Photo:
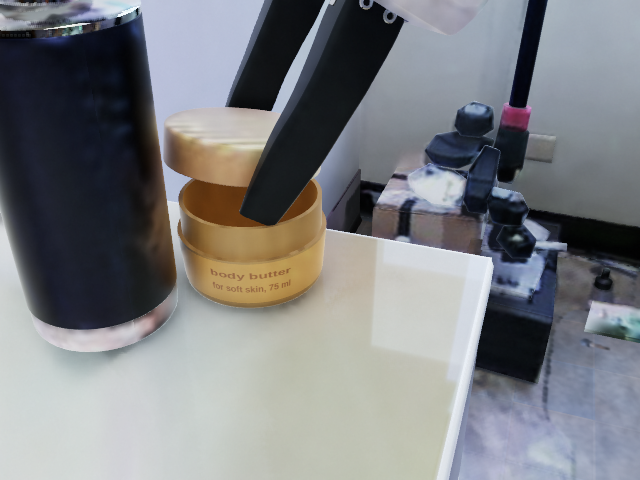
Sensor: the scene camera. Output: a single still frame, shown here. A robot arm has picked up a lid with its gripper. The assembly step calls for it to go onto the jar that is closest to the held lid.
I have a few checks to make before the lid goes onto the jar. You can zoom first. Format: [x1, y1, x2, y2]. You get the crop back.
[90, 60, 360, 330]
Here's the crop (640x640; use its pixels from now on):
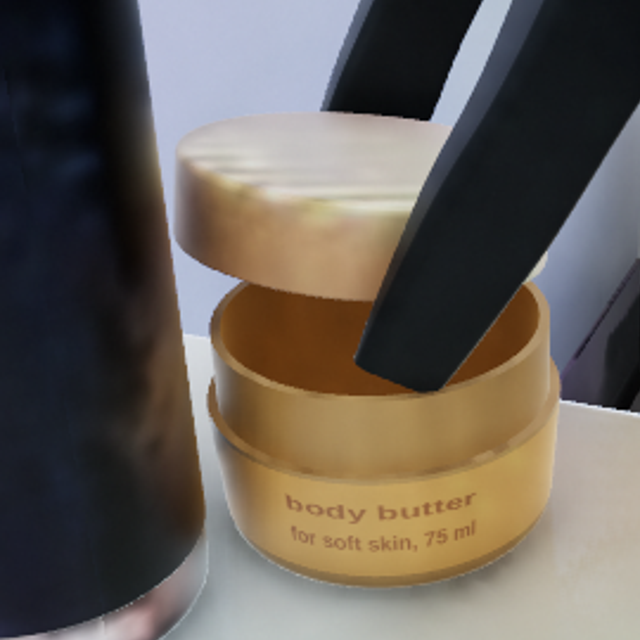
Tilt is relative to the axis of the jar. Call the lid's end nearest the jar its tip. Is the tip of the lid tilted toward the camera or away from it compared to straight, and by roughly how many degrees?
Toward the camera, 8°
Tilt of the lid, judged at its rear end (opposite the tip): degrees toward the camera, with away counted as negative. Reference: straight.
-8°
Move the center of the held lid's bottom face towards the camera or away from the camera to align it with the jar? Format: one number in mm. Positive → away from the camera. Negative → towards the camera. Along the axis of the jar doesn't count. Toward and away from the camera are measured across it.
-11.4
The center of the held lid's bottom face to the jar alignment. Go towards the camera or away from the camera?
Towards
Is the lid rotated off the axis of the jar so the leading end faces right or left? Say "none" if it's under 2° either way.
Left
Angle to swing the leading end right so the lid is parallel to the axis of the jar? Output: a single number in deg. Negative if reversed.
+7
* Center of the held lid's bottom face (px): [362, 241]
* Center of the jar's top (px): [380, 315]
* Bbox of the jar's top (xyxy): [210, 243, 549, 401]
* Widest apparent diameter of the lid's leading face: 372 px
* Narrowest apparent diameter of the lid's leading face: 109 px
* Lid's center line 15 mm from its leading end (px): [367, 166]
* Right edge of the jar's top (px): [550, 306]
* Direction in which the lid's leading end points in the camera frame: [-0.11, 0.92, 0.39]
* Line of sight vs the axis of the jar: 63°
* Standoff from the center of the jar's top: 10.5 mm
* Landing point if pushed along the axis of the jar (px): [365, 289]
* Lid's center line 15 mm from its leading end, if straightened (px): [358, 169]
